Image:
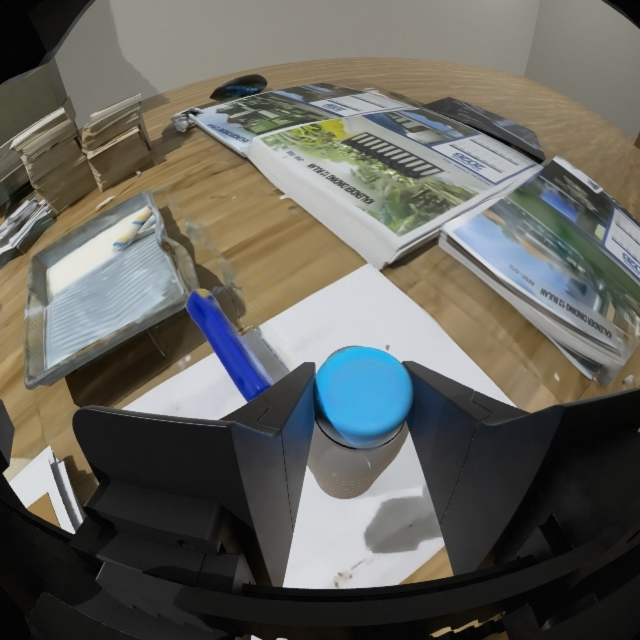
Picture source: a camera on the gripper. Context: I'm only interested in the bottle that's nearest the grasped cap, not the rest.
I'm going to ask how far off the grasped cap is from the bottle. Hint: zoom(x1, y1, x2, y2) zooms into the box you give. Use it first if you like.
zoom(240, 280, 500, 540)
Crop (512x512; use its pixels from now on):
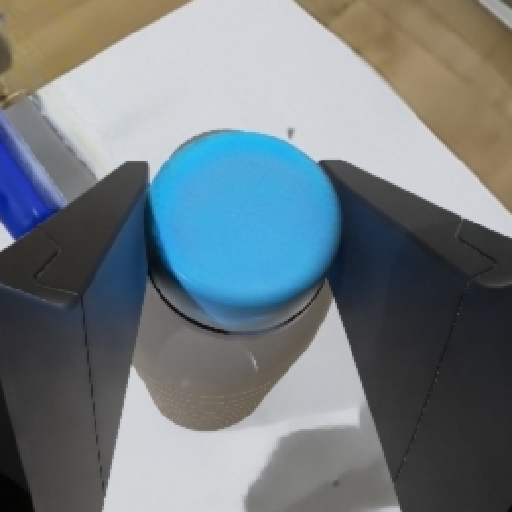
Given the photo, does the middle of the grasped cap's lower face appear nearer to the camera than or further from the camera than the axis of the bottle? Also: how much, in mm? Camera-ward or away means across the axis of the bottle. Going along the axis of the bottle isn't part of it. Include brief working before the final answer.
Leading end at (235, 253), bottle at (228, 187)
Gap along the axis ≈ 4.7 mm
Pushed straight on, it lands at (232, 261)
Its miss has a component of 70.8 px nearer to the camera
Scale that way ≈ 5.01 px/mm
Offset = 70.8 / 5.01 = 14.1 mm
Final answer: Nearer, 14.1 mm
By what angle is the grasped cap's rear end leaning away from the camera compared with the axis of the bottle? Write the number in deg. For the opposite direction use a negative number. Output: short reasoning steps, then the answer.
If it were straight, the grasped cap would be seen about 19° from end-on
It's seen about 26° from end-on
Its rear end leans 26 - 19 = 7° further from the camera, so its leading end points nearer to the camera
Final answer: 7
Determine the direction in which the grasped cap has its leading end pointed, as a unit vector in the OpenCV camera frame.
[0.00, 0.66, 0.75]
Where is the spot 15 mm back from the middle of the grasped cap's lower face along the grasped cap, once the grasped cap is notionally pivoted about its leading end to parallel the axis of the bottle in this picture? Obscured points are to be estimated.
(245, 223)
